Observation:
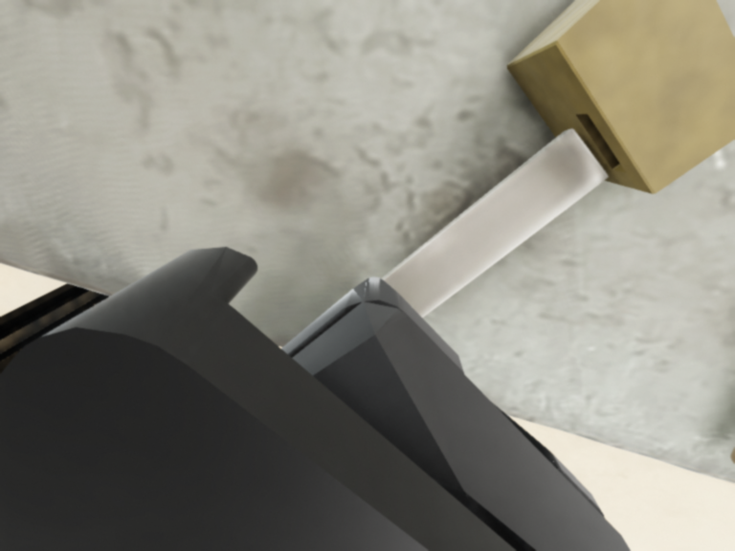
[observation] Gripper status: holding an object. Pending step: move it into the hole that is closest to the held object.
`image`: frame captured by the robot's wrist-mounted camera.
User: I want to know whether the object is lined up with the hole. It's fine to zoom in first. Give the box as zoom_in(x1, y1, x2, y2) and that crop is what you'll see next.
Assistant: zoom_in(435, 50, 735, 350)
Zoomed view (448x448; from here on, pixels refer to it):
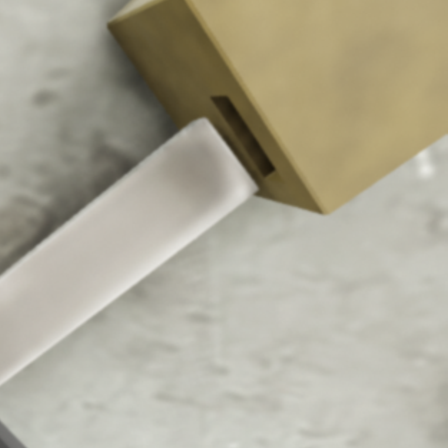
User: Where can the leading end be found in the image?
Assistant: [228, 153]
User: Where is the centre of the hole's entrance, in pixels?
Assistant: [247, 139]
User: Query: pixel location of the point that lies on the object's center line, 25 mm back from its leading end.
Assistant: [123, 235]
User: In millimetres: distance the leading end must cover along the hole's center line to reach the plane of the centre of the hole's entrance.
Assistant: 1.3 mm
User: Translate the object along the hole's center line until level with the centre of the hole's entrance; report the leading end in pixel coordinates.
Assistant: [234, 148]
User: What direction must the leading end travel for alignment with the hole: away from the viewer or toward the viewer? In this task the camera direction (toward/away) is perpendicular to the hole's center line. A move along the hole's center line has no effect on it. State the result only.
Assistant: Toward
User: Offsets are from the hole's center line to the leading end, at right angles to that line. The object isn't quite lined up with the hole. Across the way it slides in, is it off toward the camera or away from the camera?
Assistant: away
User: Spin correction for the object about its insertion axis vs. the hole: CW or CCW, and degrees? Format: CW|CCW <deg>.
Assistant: CW 8
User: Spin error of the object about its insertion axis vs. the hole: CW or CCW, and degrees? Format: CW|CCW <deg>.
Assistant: CCW 8
